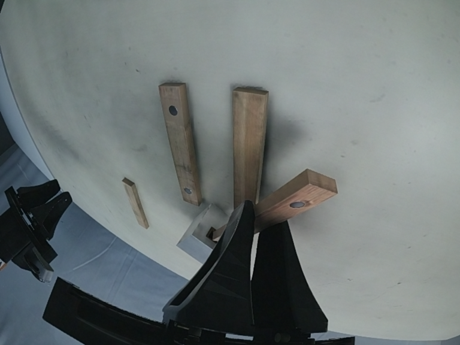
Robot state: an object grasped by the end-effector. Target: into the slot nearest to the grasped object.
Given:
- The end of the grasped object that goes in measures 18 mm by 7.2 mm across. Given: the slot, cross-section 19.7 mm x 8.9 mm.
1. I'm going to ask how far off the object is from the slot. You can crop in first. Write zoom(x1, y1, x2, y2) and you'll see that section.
zoom(180, 190, 280, 290)
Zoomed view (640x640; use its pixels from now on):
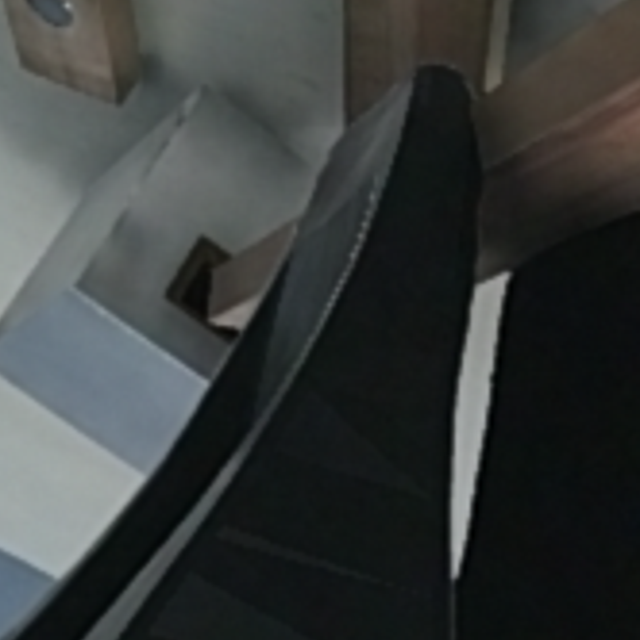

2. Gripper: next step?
Swing the object's rear end 5° further from the camera, pivoting on its leading end. Roll it 25° clockwise, as seen from its rear end. Then push it straight in.
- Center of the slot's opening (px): (254,316)
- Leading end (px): (274,307)
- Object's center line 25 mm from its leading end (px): (357,265)
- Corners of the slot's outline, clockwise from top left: (211,248), (327,330), (299,383), (179,300)
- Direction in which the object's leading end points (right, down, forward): [-0.40, 0.46, 0.79]
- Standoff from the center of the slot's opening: 5 mm
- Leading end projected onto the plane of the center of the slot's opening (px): (256,317)
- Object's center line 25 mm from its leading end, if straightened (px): (372,257)
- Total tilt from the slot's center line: 5°
